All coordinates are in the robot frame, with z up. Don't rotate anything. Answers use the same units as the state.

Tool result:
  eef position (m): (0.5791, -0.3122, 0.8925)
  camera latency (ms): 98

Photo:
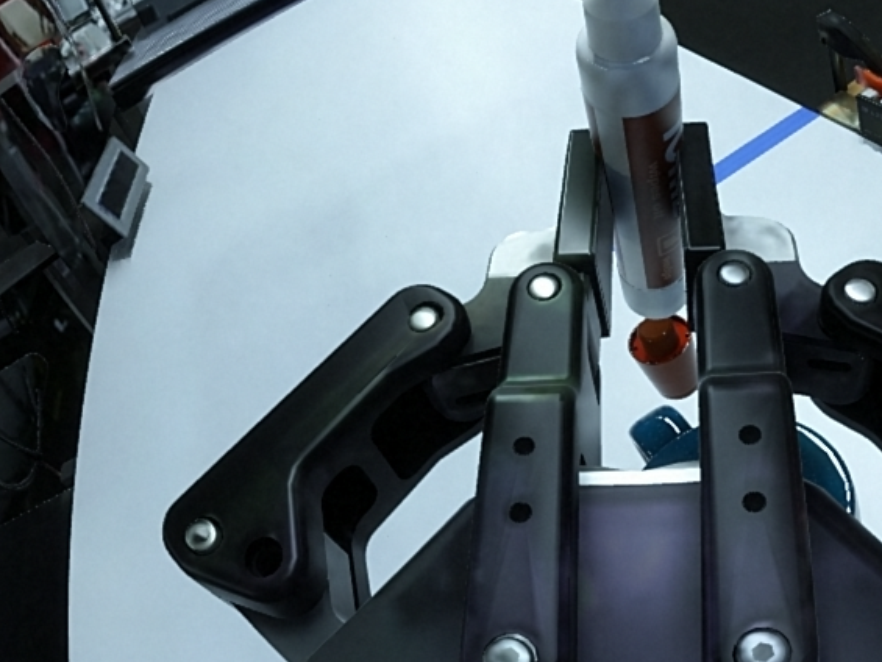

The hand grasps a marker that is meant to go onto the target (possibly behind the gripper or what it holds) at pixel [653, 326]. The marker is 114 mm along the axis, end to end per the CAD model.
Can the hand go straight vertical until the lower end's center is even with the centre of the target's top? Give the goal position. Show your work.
Now at (0.5791, -0.3122, 0.8925)
Move by (0.0000, 0.0000, -0.0145)
x: 0.5791 + 0.0000 = 0.5791
y: -0.3122 + 0.0000 = -0.3122
z: 0.8925 - 0.0145 = 0.8780
Answer: (0.5791, -0.3122, 0.8780)
